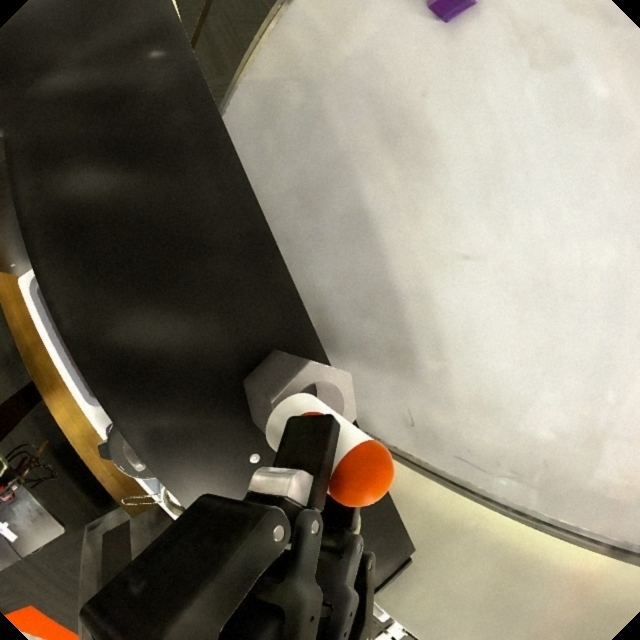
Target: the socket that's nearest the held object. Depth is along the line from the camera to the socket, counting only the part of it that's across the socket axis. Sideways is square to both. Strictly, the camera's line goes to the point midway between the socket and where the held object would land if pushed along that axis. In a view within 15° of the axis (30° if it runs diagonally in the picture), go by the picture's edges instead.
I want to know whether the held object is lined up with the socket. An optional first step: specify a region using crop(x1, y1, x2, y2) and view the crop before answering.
crop(150, 290, 430, 570)
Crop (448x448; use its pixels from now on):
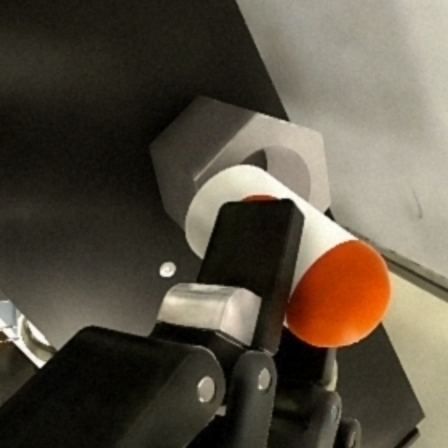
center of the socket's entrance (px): (270, 194)
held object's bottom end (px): (231, 213)
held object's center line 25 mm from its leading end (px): (282, 253)
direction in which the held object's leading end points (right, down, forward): [-0.61, -0.20, 0.77]
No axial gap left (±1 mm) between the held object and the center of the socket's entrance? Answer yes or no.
no
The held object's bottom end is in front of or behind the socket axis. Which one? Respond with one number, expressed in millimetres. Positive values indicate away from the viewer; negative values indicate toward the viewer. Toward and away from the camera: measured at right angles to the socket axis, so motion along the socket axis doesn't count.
-14.6
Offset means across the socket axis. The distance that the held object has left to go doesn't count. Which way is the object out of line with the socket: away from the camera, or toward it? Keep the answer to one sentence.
It is out of line toward the camera.
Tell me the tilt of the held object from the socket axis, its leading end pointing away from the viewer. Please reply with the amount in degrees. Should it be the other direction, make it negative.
-10
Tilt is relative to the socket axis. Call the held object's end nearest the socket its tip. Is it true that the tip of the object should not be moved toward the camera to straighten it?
Yes
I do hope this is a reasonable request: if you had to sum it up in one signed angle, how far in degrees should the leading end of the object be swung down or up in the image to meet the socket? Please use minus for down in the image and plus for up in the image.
-3°
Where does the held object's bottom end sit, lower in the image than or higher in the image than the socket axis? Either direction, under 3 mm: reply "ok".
lower
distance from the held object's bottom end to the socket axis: 19.0 mm
